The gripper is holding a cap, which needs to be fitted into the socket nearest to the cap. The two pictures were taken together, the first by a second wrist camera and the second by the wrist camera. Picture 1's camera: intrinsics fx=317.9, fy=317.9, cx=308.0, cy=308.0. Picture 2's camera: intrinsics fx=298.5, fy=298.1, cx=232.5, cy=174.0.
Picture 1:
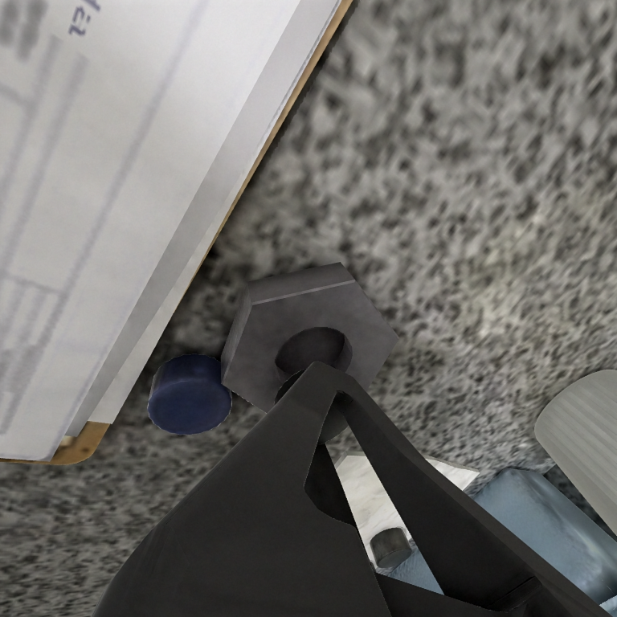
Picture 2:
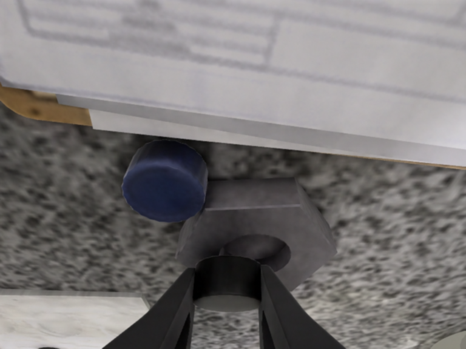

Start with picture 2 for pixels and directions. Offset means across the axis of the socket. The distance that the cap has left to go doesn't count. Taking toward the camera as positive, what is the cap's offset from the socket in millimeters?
-1.3 mm
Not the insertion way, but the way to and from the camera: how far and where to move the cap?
1.3 mm closer to the camera
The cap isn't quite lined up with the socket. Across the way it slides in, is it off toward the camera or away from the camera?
away
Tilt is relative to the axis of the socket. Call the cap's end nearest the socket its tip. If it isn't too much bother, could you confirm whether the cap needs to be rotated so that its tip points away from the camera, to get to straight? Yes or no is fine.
Yes
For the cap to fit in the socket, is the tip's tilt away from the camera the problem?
No
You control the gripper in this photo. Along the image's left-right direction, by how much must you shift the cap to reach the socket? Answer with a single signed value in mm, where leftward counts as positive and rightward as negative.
-9.7 mm
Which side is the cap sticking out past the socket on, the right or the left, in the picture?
left
